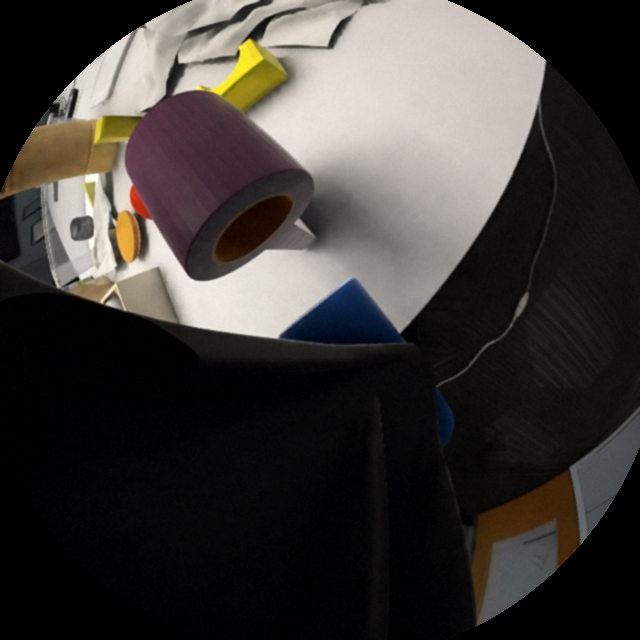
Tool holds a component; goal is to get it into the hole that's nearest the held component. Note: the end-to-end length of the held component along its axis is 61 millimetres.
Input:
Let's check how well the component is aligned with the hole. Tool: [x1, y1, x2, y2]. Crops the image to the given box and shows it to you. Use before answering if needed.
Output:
[160, 140, 400, 380]
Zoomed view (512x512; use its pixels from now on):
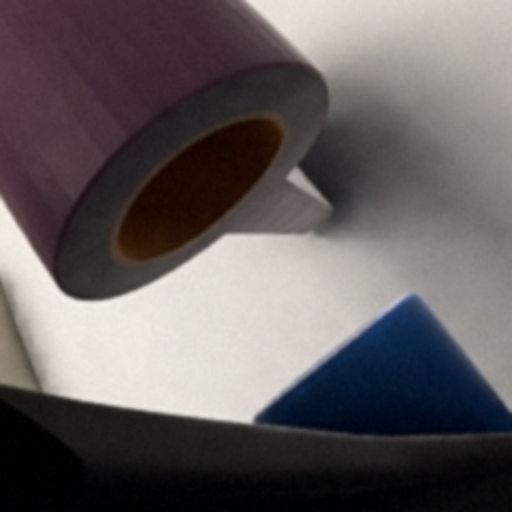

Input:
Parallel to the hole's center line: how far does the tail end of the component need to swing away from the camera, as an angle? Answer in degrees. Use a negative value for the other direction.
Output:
-1
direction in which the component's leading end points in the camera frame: [-0.63, -0.77, -0.09]
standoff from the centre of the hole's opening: 31.2 mm
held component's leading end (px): [329, 352]

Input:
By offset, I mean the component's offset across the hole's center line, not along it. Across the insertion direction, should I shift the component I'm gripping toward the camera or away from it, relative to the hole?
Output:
I should shift it away from the camera.

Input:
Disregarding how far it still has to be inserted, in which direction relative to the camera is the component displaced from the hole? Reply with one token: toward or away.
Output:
toward
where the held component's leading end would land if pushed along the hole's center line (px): [195, 189]
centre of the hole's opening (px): [201, 194]
